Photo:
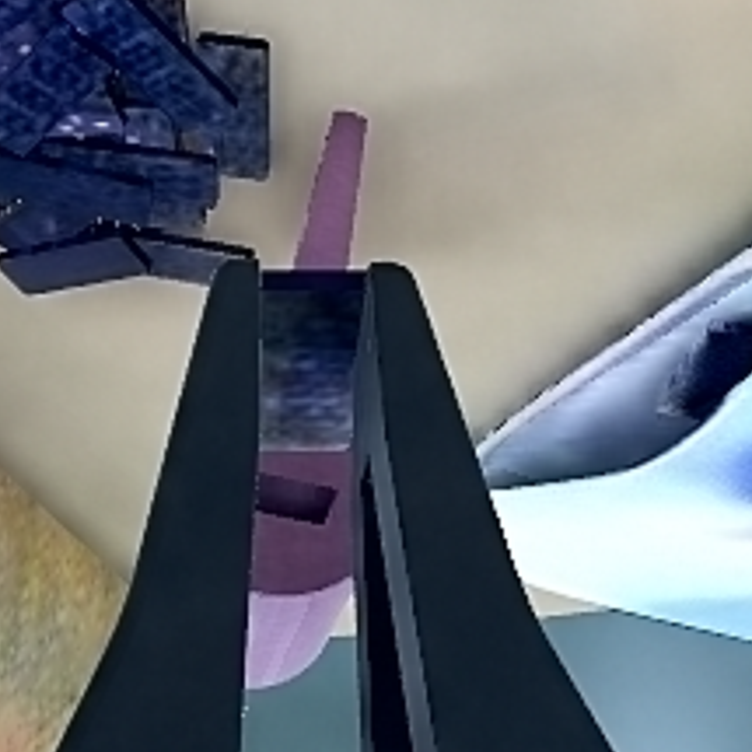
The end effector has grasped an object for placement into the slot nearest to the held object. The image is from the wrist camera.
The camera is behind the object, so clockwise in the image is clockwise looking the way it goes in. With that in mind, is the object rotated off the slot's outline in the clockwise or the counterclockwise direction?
It's rotated off in the counterclockwise direction.
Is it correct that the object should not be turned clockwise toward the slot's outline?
No
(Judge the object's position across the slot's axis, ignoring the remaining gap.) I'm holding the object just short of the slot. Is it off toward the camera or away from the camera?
It's off toward the camera.
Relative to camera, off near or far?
Near
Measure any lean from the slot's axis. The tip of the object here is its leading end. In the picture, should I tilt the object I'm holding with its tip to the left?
Yes
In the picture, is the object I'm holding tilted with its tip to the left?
No
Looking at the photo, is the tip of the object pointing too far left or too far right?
It's pointing too far right.
